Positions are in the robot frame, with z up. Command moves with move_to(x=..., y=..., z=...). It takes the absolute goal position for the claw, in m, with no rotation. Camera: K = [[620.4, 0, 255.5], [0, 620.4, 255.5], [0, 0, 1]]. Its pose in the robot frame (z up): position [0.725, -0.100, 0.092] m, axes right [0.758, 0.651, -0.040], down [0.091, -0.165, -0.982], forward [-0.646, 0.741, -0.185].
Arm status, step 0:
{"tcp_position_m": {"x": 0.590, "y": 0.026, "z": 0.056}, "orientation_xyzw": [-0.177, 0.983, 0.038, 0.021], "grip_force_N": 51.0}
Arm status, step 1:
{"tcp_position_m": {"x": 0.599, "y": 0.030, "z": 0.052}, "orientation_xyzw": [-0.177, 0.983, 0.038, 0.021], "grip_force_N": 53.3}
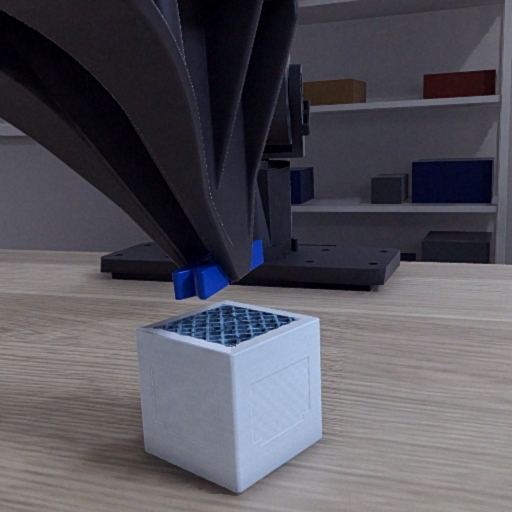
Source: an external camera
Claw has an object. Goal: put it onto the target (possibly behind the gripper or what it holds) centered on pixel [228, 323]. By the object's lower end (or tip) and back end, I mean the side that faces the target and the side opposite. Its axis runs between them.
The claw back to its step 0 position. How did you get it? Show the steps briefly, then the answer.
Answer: Now at {"x": 0.599, "y": 0.030, "z": 0.052}
Move by {"x": -0.009, "y": -0.004, "z": 0.004}
x: 0.599 - 0.009 = 0.590
y: 0.030 - 0.004 = 0.026
z: 0.052 + 0.004 = 0.056
=> move_to(x=0.590, y=0.026, z=0.056)
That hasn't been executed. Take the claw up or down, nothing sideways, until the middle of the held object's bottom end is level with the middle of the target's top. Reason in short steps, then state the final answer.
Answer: Now at {"x": 0.599, "y": 0.030, "z": 0.052}
Move by {"x": 0.000, "y": 0.000, "z": -0.012}
x: 0.599 + 0.000 = 0.599
y: 0.030 + 0.000 = 0.030
z: 0.052 - 0.012 = 0.040
=> move_to(x=0.599, y=0.030, z=0.040)
